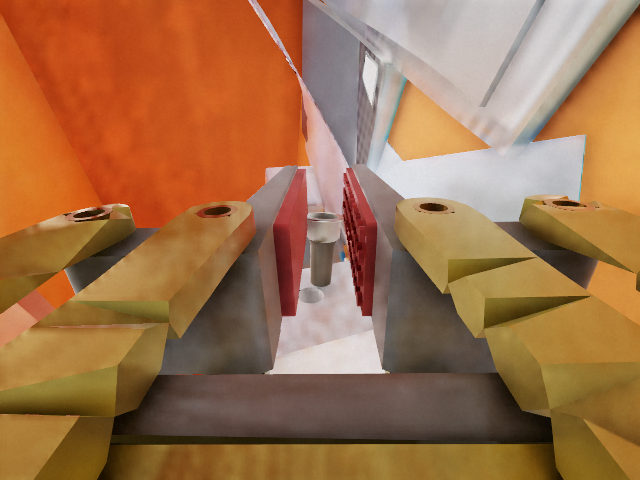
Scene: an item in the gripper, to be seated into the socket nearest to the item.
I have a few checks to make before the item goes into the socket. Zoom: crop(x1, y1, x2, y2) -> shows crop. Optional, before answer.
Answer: crop(240, 170, 390, 320)
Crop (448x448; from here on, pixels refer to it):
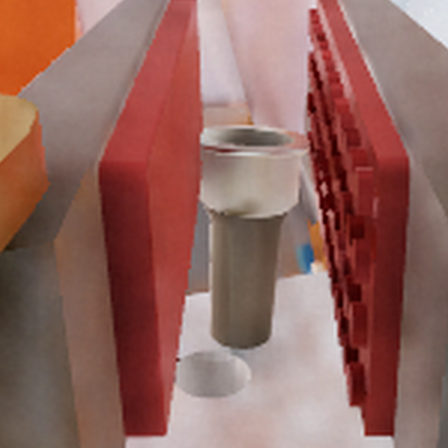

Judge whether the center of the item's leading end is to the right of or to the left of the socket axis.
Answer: Right

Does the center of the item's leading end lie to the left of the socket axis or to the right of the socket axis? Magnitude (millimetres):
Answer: 3.7 mm right

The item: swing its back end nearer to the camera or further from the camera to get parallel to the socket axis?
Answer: Nearer

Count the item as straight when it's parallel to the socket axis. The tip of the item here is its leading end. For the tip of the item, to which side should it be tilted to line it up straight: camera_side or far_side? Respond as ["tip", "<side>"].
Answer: ["tip", "far_side"]

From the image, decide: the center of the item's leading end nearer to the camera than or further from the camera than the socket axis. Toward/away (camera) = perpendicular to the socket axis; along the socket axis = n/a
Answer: Further

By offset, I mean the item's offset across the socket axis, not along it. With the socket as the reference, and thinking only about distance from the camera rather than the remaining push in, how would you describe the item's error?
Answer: Further from the camera than the target
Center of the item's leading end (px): (240, 337)
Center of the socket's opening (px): (211, 373)
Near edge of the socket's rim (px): (209, 398)
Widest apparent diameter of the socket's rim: 78 px
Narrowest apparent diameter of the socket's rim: 48 px
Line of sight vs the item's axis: 65°
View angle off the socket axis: 53°
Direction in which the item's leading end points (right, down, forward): [-0.05, 0.96, 0.29]
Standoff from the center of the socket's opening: 2.3 mm
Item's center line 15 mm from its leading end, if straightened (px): (243, 239)
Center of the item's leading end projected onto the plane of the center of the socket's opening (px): (239, 351)
